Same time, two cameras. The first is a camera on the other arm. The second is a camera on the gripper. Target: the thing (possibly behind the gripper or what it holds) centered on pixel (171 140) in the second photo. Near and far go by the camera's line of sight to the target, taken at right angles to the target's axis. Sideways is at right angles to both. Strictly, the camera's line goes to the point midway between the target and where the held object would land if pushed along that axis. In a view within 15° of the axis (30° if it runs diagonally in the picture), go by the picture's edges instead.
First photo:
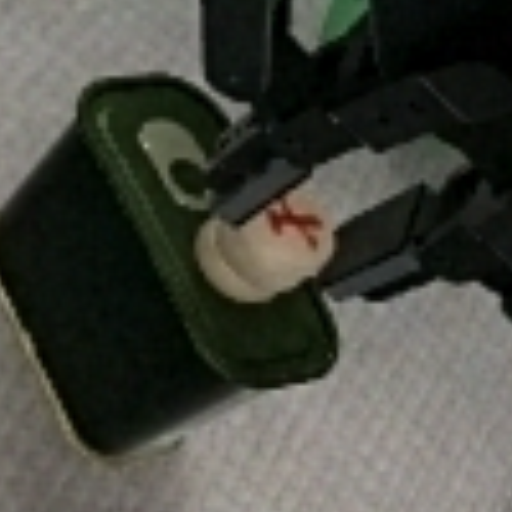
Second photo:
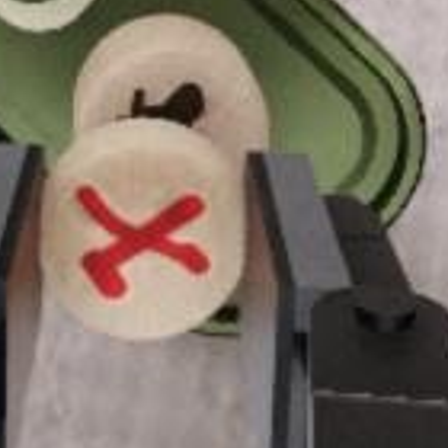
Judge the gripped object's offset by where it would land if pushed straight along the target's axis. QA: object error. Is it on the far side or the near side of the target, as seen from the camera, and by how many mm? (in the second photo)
Far side, 6 mm
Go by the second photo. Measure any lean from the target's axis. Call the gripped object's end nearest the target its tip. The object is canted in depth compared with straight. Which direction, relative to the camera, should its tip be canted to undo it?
Away from the camera
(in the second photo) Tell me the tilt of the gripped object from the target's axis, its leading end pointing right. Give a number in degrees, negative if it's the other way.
+0.6
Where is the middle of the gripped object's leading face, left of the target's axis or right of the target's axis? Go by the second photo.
left
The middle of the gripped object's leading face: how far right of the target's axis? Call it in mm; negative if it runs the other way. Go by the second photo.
-4
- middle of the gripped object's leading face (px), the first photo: [273, 235]
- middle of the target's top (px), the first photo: [274, 238]
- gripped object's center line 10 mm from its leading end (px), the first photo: [294, 222]
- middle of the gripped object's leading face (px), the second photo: [143, 210]
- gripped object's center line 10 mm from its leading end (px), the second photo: [142, 245]
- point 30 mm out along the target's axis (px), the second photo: [176, 218]
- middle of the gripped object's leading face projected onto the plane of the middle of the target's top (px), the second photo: [143, 190]
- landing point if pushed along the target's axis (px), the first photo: [257, 247]
